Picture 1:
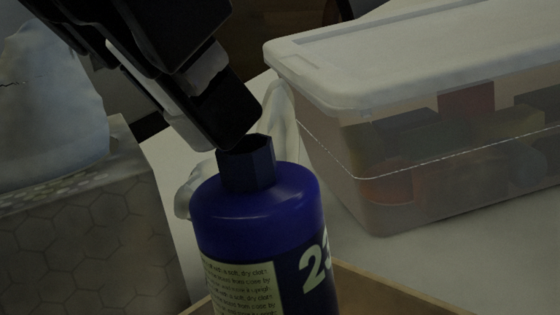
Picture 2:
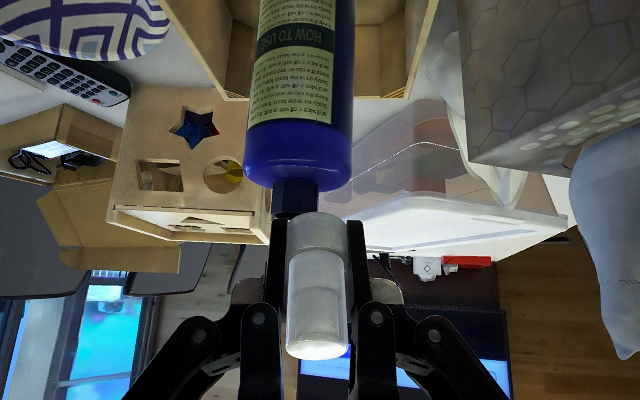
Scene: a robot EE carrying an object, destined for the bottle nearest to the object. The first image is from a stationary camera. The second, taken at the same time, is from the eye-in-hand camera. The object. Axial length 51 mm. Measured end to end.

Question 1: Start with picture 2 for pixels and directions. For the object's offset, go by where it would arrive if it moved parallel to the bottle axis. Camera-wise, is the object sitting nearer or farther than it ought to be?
nearer
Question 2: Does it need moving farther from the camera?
Yes.
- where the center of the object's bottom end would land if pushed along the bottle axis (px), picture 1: (223, 141)
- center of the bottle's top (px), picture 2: (294, 216)
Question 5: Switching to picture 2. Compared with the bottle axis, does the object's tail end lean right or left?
right
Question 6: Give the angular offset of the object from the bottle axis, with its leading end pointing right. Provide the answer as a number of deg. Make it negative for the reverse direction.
-2
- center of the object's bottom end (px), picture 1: (220, 124)
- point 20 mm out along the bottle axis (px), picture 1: (232, 93)
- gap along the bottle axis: 6.8 mm
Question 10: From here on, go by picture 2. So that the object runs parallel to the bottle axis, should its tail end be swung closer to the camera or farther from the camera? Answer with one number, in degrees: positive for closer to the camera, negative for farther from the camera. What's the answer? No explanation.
-28
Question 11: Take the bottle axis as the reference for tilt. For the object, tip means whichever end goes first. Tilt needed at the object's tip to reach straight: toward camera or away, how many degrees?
Toward, 28°
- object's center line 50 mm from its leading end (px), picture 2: (317, 348)
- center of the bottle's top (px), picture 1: (243, 144)
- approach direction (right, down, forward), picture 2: [0.04, -0.97, 0.24]
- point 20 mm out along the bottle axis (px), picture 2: (292, 261)
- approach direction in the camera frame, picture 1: [0.17, 0.91, 0.39]
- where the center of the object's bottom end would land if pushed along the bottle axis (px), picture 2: (317, 216)
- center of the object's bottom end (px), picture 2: (316, 231)
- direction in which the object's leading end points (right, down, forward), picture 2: [-0.01, -0.74, 0.67]
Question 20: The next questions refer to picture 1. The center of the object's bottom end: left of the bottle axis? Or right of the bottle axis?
left
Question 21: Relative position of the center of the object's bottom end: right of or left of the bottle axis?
left
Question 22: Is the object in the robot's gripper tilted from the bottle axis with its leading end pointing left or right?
right
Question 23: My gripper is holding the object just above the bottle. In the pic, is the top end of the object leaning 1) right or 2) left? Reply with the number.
2
